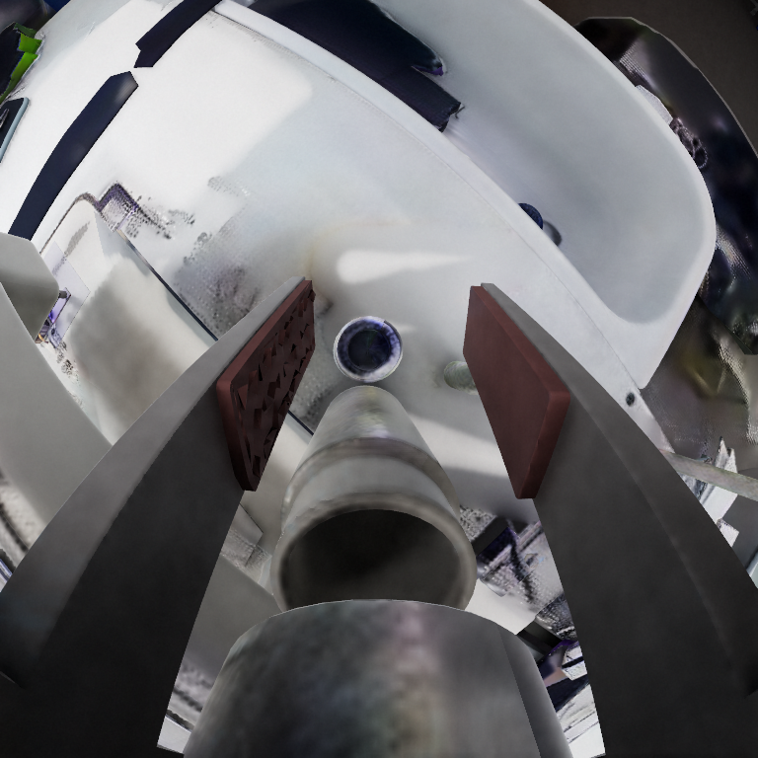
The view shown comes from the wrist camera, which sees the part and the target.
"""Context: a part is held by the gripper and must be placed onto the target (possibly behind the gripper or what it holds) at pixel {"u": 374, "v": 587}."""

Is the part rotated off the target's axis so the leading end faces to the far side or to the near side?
Near side

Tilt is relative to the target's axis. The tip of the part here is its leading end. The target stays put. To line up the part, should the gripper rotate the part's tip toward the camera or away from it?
Rotate the tip 2° away from the camera.

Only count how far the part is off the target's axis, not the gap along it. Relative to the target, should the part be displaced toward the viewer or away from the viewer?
Toward the viewer

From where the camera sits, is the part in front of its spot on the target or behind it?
behind

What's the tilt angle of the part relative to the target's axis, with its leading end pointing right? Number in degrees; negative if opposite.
4

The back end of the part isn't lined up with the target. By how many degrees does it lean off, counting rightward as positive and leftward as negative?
-4°

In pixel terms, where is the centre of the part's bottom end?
(380, 702)

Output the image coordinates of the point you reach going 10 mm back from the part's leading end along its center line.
(379, 741)

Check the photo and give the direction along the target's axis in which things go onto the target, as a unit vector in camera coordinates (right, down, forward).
[-0.05, -0.09, 0.99]

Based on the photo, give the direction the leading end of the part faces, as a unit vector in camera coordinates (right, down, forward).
[0.02, -0.13, 0.99]

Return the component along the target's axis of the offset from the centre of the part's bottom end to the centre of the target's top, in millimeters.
30 mm

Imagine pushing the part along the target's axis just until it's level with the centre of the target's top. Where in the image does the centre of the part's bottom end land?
(374, 615)

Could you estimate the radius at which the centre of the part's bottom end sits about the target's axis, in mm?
10 mm
